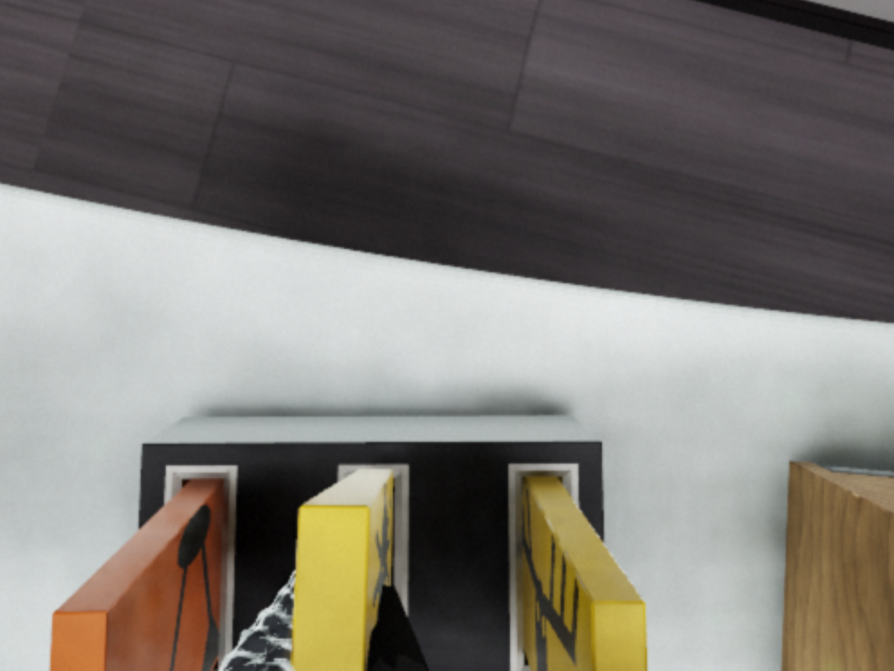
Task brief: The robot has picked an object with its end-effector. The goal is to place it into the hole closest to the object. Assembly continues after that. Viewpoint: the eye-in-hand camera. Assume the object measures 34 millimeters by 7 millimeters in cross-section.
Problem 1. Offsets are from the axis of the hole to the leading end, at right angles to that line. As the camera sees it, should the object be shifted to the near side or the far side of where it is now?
the far side
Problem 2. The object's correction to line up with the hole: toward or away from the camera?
Away
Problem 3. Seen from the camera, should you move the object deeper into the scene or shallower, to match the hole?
Deeper
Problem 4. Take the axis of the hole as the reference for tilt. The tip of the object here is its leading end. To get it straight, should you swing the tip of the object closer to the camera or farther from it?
closer
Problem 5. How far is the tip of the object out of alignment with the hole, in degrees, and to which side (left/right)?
2 degrees, right
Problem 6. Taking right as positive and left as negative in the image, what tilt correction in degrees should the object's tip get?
-2°
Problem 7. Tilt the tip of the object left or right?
Left
